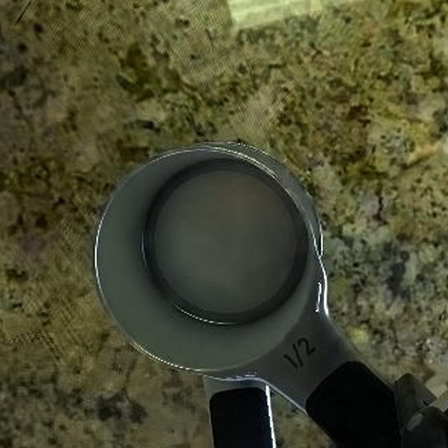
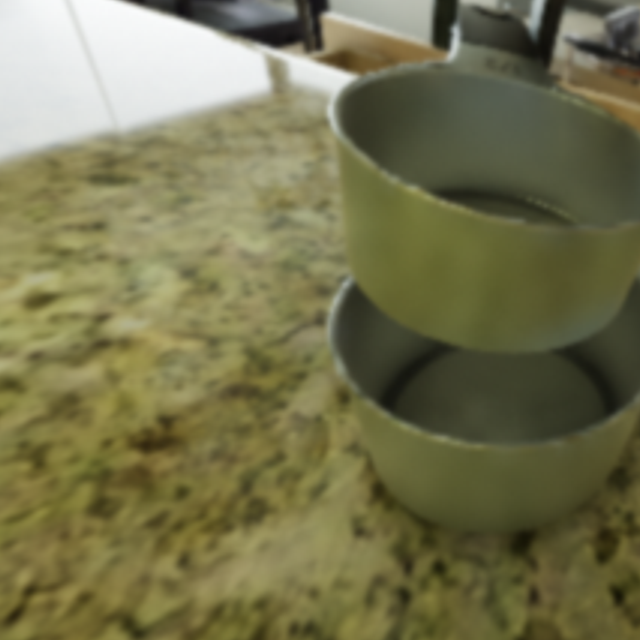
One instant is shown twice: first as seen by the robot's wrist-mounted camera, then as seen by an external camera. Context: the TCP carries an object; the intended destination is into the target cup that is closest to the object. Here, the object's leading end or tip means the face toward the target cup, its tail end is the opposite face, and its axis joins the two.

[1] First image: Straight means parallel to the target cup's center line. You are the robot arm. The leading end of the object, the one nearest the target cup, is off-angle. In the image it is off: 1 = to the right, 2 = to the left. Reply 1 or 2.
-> 1
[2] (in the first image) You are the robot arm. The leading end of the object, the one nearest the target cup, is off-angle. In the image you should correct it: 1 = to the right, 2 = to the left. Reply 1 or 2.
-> 2
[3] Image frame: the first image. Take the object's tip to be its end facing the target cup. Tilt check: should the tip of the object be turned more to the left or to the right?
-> left
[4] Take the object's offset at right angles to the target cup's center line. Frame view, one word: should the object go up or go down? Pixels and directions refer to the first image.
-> down
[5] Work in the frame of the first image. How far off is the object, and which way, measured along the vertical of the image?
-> 2 mm toward the top
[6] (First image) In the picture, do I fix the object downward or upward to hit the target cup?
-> Fix it downward in the picture.
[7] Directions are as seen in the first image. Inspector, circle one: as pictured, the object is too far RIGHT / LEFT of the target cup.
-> Right
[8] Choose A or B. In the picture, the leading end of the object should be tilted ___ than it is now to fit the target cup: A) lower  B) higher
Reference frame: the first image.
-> A
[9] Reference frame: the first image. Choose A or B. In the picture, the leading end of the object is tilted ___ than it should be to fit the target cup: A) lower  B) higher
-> B
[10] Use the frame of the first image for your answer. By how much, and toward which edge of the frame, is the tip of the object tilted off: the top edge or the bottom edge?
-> 4° toward the top edge
